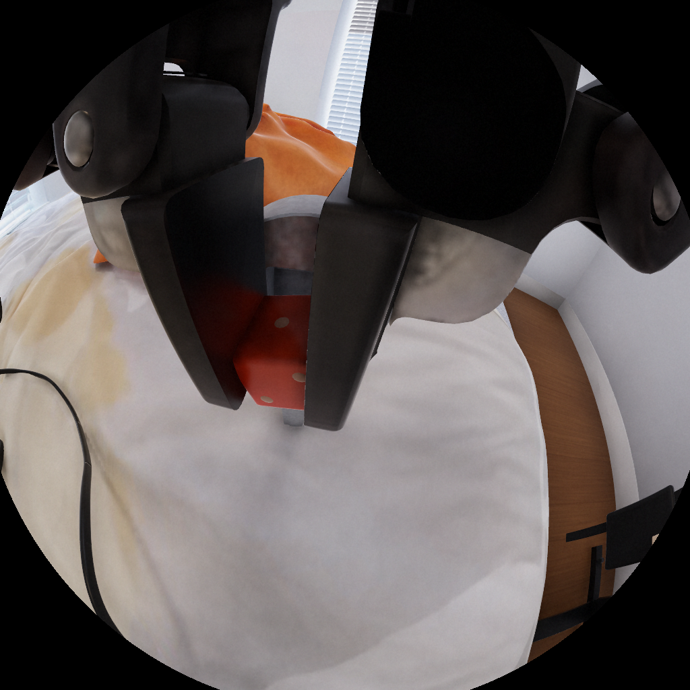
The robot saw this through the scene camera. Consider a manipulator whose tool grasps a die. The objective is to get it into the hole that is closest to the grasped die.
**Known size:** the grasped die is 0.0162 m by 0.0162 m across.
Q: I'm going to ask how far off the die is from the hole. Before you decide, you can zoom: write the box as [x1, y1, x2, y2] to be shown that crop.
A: [220, 210, 420, 410]
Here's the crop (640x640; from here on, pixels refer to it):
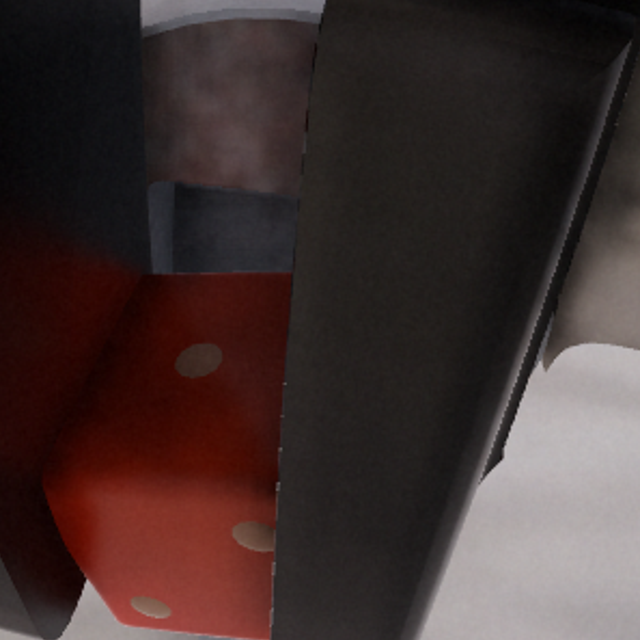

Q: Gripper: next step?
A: Tilt the die's back end 5.8° right, pivoting on its leading end. Turn it 15.0° clockwise, as seen from its back end. Then push it straight in.

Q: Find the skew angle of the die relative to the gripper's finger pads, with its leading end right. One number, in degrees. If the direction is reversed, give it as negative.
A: -1.0

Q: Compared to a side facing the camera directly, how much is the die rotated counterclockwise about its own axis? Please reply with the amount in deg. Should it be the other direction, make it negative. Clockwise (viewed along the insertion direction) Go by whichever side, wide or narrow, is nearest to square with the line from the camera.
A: +22.9

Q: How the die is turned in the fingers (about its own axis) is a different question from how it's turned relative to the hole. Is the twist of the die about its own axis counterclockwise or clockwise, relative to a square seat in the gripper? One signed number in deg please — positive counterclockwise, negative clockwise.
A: +12.1
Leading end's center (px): x=261, y=362
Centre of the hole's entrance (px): x=268, y=299
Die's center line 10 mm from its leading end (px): x=224, y=484
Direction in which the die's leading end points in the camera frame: [0.10, -0.75, 0.65]
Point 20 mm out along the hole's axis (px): x=230, y=539
